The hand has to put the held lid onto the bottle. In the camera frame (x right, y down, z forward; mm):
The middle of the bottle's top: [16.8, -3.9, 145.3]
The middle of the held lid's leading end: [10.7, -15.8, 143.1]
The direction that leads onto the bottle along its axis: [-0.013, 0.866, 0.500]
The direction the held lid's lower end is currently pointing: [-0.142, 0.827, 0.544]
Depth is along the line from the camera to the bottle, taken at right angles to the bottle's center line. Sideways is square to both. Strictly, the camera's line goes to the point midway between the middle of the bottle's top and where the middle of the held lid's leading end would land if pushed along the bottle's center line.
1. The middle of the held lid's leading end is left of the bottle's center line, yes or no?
Yes
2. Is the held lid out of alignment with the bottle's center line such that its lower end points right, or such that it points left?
Left
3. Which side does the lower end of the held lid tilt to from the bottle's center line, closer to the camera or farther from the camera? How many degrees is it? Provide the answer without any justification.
2 degrees farther
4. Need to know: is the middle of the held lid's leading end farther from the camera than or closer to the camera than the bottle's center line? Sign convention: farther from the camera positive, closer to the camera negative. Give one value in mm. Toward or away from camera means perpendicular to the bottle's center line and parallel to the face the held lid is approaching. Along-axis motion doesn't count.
3
